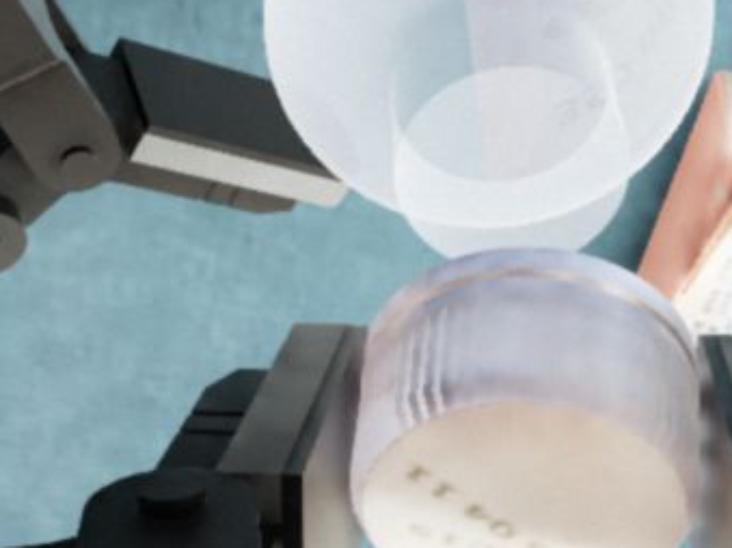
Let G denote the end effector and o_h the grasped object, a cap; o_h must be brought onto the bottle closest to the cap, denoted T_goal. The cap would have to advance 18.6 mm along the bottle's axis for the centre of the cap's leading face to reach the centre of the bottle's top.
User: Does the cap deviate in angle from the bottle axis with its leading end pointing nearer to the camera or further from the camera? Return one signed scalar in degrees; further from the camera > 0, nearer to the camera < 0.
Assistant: -7

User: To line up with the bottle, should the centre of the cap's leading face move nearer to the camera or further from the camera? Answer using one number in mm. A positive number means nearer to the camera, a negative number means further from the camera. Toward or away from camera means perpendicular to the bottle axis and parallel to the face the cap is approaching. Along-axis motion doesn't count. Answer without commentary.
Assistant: 12

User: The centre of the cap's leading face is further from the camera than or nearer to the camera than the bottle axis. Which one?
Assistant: further

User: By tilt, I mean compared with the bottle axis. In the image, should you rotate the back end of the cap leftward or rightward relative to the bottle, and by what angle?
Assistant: Rightward, 8°

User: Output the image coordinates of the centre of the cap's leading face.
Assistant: x=529, y=370

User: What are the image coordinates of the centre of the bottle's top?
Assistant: x=512, y=172

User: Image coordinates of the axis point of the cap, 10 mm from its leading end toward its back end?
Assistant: x=527, y=447

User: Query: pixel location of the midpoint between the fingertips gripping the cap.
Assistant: x=528, y=448

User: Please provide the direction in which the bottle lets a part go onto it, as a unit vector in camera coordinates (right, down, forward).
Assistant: [-0.09, -0.49, 0.87]

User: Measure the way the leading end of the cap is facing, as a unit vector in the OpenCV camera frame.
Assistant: [0.04, -0.61, 0.79]

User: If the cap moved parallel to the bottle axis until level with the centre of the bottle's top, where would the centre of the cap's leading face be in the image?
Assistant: x=512, y=265

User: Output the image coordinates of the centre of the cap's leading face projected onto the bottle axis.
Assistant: x=531, y=270
